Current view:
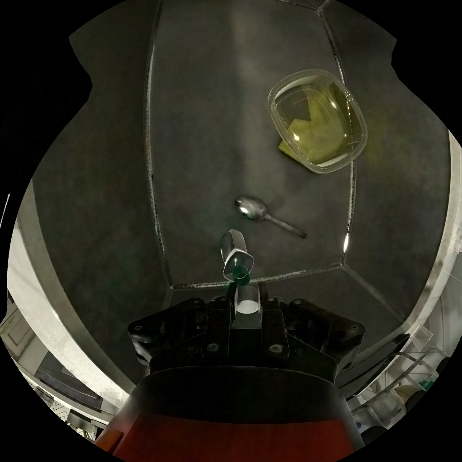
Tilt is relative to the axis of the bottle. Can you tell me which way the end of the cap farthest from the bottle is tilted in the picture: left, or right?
Left
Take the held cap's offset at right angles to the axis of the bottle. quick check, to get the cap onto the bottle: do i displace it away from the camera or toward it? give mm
away from the camera, 4.2 mm
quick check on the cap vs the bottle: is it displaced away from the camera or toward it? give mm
toward the camera, 4.2 mm
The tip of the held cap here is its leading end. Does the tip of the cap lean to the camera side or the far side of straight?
It leans to the camera side, by 8.8°.
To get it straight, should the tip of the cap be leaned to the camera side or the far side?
Lean it 8.8° to the far side.
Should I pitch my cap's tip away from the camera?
Yes.
